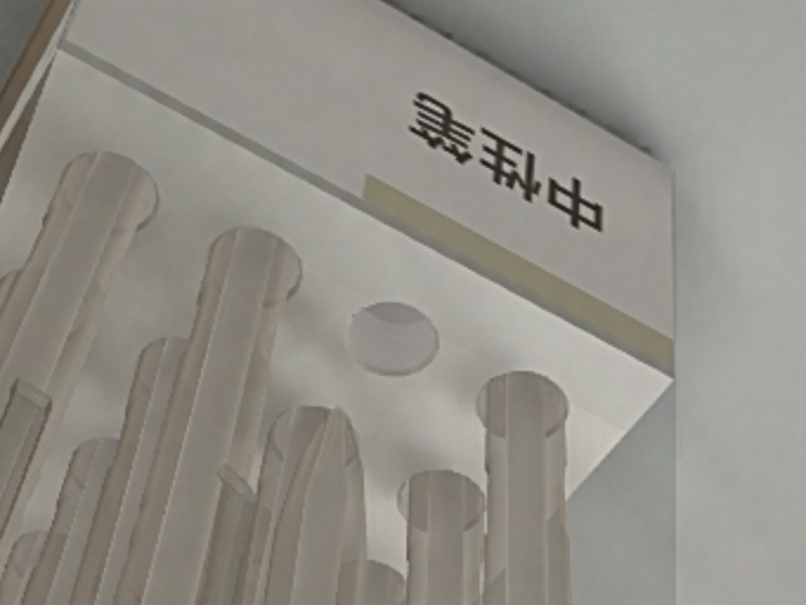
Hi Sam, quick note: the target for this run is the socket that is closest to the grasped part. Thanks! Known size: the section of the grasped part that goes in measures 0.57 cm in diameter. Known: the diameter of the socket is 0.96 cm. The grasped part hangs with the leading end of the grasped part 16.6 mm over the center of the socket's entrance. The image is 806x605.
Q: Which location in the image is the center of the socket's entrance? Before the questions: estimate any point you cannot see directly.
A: [391, 339]
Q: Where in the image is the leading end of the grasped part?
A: [338, 407]
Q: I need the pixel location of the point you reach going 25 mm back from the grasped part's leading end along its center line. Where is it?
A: [316, 577]
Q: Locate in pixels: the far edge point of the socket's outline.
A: [385, 373]
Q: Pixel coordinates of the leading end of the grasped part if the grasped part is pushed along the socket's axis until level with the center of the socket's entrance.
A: [354, 309]
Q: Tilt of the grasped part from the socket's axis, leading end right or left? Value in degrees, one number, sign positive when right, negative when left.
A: -1
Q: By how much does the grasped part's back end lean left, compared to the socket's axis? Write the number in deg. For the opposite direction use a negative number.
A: -1
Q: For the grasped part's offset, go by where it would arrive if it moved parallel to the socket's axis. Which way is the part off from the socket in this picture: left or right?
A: left
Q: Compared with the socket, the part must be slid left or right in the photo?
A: Right
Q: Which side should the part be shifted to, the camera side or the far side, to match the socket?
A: The far side, 3 mm.
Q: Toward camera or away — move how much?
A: 3 mm away from the camera.
